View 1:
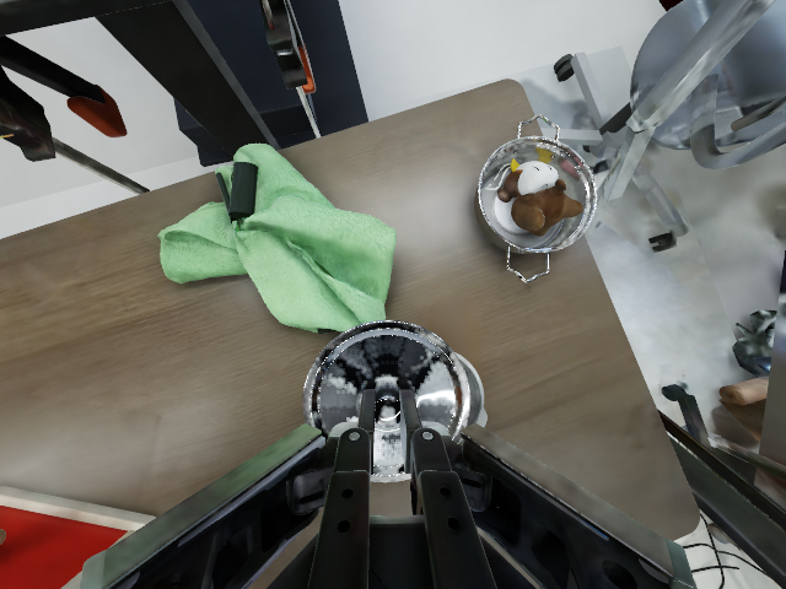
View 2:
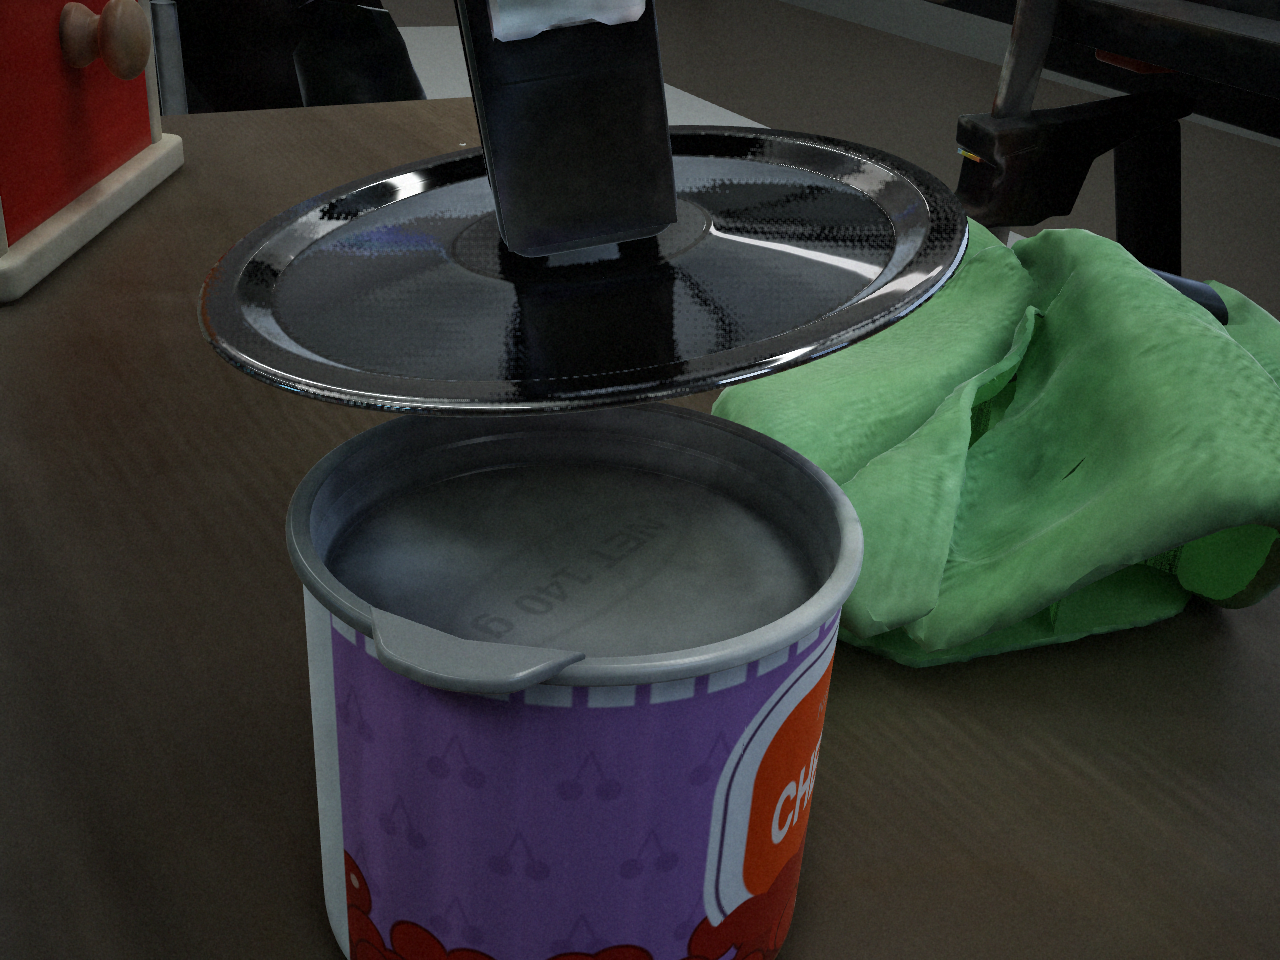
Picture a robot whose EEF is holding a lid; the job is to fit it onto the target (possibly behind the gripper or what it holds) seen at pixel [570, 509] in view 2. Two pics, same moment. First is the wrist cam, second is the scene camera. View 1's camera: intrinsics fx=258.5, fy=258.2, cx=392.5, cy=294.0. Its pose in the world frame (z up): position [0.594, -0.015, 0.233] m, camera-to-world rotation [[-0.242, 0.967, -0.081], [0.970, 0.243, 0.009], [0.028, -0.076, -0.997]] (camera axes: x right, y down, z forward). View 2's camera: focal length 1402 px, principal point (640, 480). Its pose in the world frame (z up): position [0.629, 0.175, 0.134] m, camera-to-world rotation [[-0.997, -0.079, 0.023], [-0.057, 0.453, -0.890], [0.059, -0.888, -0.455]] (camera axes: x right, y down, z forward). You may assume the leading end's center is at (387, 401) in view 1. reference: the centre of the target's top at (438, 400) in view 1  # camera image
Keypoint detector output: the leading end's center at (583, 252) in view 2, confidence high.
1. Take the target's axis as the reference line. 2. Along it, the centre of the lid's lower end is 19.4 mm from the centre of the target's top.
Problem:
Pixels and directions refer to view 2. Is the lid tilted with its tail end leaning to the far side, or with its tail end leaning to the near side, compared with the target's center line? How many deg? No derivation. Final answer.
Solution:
Near side, 2 degrees
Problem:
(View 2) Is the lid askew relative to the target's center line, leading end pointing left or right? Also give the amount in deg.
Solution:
Right, 9 degrees
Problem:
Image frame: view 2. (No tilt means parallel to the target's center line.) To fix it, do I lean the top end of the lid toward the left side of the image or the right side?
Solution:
Right side
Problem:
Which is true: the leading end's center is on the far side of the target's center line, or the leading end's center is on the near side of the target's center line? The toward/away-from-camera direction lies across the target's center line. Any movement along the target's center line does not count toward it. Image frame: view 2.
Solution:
Far side
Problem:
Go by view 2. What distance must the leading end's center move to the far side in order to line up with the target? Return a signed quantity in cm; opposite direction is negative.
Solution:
-3.49
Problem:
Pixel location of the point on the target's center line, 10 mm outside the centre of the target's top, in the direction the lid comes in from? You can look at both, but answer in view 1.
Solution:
(441, 405)
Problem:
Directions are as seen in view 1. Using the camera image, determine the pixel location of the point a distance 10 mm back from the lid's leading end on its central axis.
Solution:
(387, 410)
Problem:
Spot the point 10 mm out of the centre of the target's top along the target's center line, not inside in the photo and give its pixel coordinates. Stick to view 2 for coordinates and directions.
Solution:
(573, 430)
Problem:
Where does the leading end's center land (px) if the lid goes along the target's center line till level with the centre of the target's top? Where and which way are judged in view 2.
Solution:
(577, 388)
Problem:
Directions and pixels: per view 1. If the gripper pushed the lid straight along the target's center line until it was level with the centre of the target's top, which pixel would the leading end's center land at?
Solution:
(387, 391)
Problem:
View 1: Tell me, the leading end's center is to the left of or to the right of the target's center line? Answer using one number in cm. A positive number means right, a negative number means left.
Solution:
-3.07
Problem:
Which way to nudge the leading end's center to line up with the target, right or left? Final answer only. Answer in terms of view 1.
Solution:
Right
